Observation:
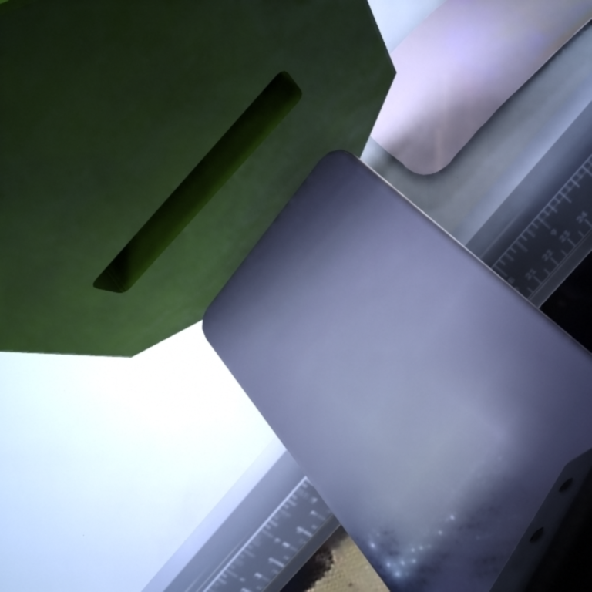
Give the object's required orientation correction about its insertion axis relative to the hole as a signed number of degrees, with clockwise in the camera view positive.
8°

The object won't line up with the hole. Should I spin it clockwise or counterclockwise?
Spin it 8° clockwise.

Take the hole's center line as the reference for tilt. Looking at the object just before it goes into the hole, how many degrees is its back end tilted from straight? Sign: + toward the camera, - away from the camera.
+9°

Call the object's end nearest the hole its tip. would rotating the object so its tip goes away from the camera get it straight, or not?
no

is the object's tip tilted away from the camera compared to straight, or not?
yes

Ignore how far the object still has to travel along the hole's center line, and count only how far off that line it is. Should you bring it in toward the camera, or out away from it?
In toward the camera

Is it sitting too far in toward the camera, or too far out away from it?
Too far out away from it

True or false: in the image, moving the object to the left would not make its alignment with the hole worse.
True

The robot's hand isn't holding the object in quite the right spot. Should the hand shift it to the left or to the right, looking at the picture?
It should shift it to the left.

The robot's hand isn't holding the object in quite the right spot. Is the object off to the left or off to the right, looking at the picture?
It's off to the right.
